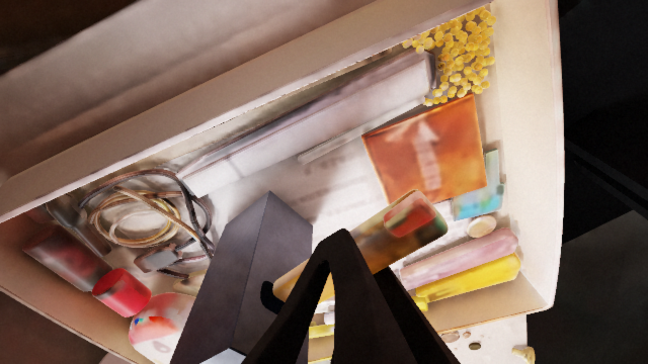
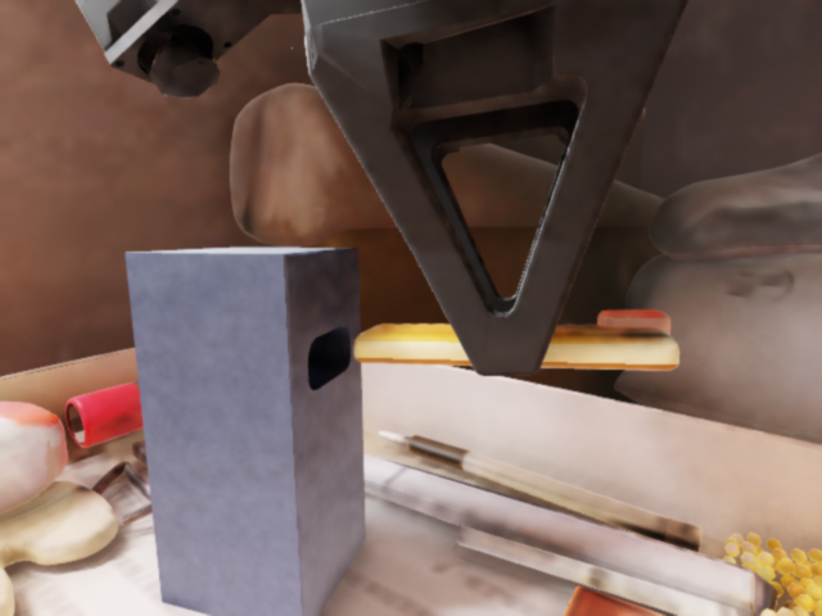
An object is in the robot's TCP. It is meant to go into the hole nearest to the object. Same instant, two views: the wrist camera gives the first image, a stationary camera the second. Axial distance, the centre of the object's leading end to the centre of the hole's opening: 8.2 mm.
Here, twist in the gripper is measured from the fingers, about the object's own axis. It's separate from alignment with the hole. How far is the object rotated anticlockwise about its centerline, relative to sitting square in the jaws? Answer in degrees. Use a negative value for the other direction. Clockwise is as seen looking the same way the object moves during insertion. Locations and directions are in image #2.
-2
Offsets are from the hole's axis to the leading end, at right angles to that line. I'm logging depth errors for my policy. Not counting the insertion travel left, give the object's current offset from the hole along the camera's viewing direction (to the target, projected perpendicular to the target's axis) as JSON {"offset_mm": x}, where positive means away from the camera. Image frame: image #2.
{"offset_mm": 2.4}
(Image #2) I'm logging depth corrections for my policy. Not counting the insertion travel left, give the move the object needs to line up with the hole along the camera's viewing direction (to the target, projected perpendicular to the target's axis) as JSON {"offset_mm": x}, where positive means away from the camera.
{"offset_mm": -2.4}
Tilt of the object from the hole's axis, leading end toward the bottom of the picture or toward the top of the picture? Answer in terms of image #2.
down
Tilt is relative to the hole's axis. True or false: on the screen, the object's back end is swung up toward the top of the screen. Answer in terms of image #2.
True
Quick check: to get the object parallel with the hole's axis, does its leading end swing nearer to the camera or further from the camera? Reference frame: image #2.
further
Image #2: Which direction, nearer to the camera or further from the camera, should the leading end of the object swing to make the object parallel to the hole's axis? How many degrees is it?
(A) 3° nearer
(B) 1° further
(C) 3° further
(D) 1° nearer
C
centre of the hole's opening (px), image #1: (281, 302)
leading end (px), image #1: (287, 298)
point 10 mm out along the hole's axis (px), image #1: (295, 294)
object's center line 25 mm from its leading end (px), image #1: (326, 275)
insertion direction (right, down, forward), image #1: [-0.75, 0.55, 0.36]
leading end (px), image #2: (363, 342)
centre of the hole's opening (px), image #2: (331, 355)
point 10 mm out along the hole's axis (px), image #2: (364, 358)
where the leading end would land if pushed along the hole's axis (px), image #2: (336, 340)
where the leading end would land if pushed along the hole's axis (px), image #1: (274, 305)
